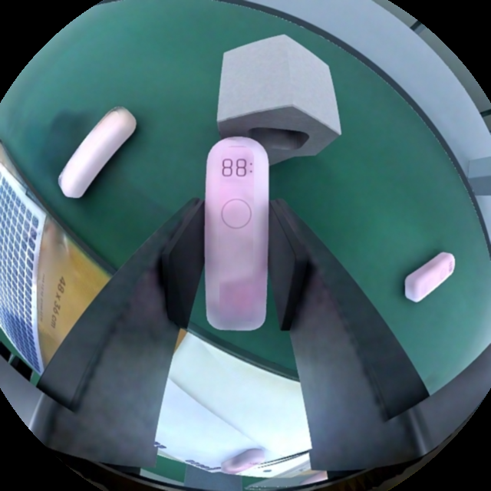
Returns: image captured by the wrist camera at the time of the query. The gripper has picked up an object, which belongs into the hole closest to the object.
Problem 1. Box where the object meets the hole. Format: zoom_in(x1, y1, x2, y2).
zoom_in(140, 50, 420, 330)
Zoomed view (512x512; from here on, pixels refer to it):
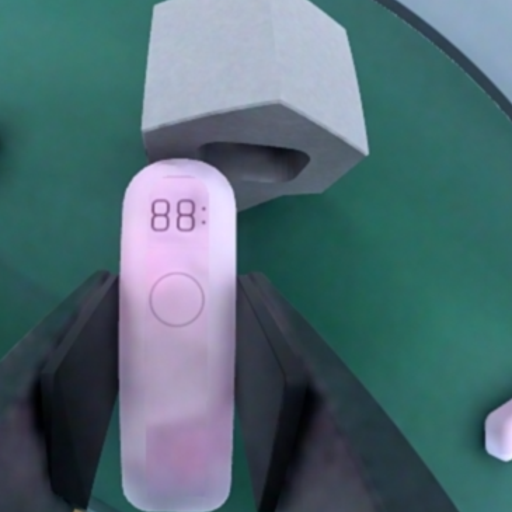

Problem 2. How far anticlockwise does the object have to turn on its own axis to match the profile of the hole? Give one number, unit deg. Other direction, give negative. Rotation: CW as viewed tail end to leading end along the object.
-1

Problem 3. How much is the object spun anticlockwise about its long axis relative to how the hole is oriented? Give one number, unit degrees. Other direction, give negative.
+1

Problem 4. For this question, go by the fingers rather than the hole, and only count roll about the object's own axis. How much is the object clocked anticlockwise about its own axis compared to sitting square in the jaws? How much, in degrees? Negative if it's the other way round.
0

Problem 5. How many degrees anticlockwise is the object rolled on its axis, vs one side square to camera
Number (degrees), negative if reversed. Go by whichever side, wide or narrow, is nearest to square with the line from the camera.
+1

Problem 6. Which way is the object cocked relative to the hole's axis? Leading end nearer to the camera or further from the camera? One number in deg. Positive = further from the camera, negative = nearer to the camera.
+2

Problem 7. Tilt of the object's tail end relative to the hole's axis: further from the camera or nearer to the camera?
nearer
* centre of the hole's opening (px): [249, 164]
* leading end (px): [180, 169]
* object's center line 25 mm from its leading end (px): [178, 251]
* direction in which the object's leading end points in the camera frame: [0.01, -1.00, -0.07]
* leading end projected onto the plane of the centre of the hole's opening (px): [180, 163]
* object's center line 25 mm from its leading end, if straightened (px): [178, 251]
